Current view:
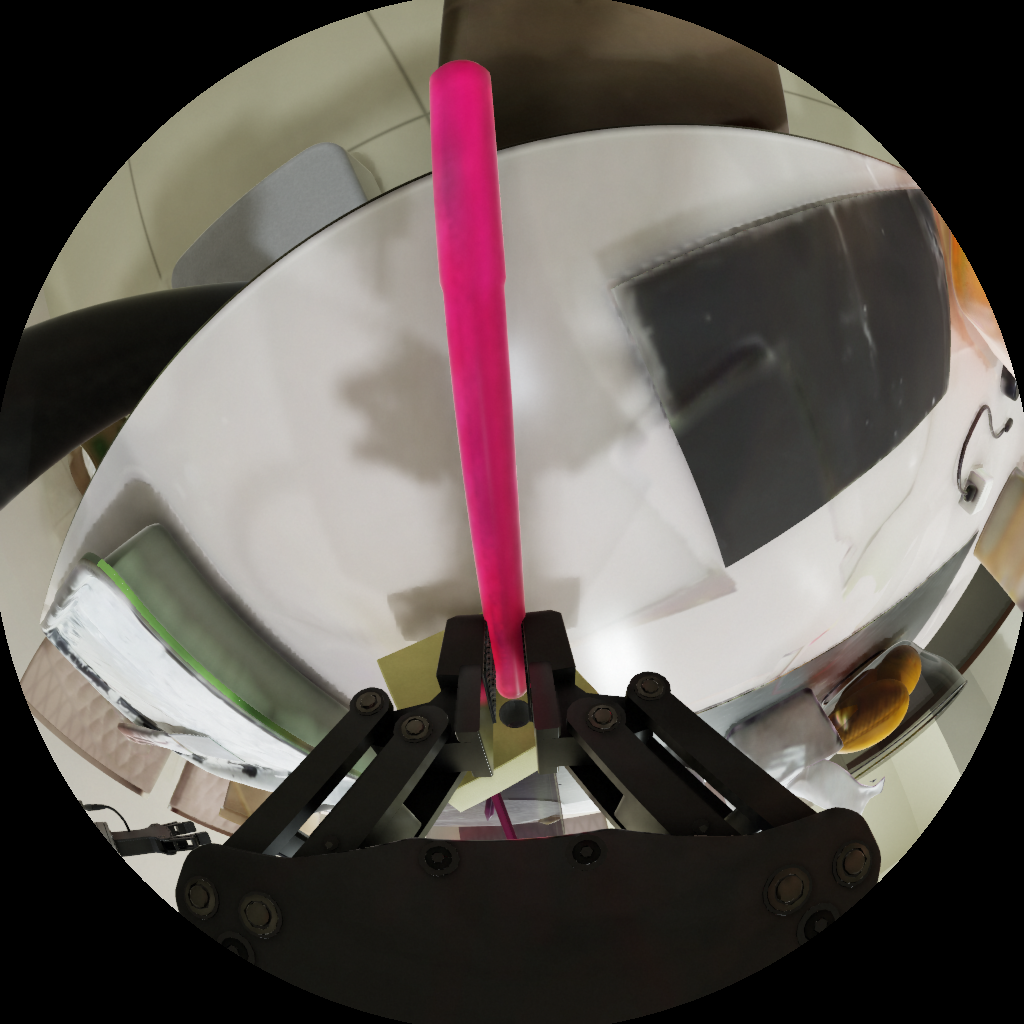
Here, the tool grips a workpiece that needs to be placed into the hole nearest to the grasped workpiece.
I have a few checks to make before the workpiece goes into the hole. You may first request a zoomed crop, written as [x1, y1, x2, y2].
[420, 580, 600, 760]
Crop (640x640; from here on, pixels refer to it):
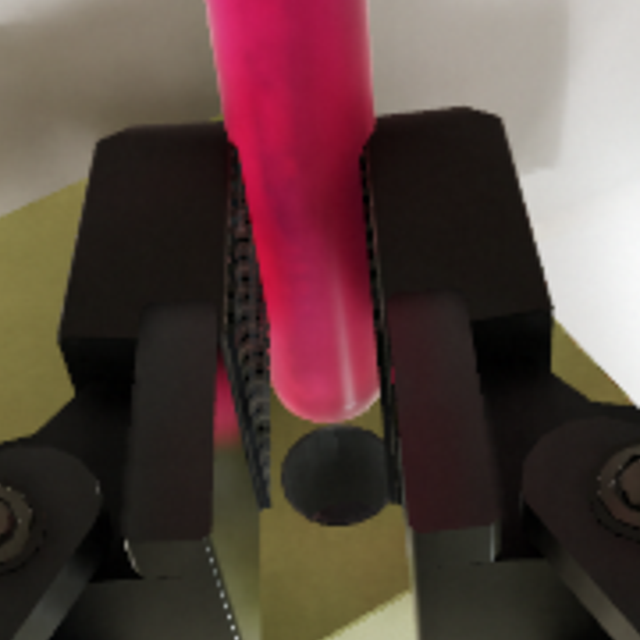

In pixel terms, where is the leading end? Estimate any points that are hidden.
[330, 387]

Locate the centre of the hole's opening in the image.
[339, 474]

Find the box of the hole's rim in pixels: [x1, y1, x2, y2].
[285, 428, 393, 522]

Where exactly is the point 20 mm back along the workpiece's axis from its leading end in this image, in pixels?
[310, 218]

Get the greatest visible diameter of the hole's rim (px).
108

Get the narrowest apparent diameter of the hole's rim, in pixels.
93

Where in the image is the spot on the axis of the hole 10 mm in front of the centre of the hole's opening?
[333, 429]

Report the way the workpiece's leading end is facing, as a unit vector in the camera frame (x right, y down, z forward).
[0.06, 0.88, 0.48]

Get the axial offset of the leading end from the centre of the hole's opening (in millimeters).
25.3

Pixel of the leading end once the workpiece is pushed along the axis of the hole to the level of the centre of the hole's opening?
[346, 511]

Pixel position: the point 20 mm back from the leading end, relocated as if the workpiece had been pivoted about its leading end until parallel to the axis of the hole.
[311, 241]

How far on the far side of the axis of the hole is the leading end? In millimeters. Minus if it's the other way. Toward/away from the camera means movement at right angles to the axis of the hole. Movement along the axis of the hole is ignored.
-3.9

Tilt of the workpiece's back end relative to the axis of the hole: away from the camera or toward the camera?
Away

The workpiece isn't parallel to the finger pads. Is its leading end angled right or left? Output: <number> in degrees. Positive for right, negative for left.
0
